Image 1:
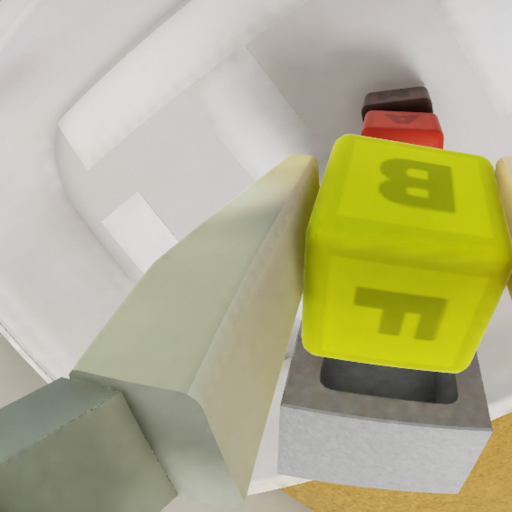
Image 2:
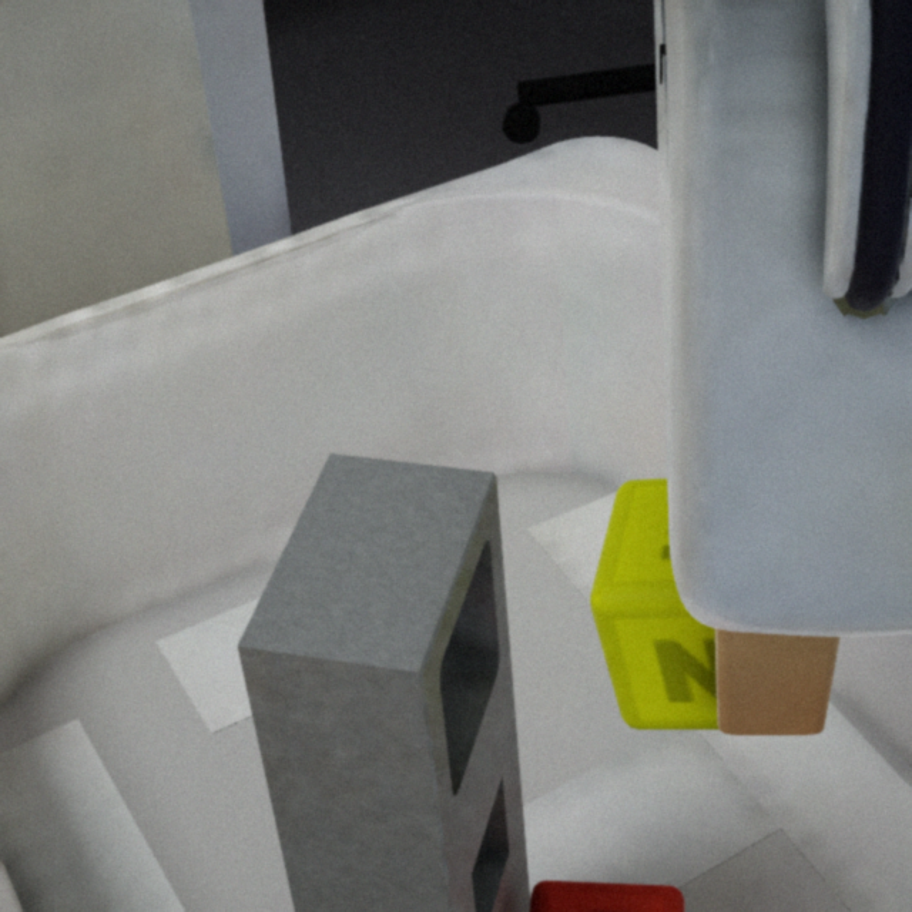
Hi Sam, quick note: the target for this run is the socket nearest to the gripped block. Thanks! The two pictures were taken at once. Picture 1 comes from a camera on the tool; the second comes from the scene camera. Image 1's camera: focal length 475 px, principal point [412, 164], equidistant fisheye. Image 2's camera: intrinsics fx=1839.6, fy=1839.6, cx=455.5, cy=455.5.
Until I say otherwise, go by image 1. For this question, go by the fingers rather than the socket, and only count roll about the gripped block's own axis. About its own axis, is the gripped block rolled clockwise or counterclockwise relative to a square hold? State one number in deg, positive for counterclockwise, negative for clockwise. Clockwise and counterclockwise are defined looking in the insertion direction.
-1

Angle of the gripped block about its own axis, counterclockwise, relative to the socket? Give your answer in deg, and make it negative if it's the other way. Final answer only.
-1

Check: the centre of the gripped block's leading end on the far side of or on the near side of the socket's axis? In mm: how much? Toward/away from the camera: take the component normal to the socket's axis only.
17.3 mm to the near side

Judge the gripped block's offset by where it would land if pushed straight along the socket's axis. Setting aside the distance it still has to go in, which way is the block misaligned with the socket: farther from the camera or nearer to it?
Nearer

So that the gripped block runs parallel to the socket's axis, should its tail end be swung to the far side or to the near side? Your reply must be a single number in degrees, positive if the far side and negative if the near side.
11

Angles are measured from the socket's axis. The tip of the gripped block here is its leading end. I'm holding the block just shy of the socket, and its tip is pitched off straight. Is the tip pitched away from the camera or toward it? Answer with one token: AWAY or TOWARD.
AWAY
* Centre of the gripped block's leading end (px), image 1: [388, 309]
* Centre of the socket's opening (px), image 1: [390, 350]
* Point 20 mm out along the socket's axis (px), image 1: [404, 296]
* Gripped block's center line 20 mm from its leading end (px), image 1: [403, 243]
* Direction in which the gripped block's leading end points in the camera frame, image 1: [-0.18, 0.84, 0.51]
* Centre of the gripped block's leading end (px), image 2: [618, 604]
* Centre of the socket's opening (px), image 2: [471, 667]
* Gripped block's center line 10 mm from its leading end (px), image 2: [671, 603]
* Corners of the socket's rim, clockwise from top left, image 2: [489, 531], [500, 664], [453, 804], [438, 670]
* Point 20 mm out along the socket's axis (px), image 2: [574, 682]
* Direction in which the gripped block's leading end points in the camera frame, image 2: [-0.94, 0.05, 0.33]
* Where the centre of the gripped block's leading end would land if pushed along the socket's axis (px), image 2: [472, 585]
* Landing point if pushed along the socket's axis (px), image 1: [368, 390]
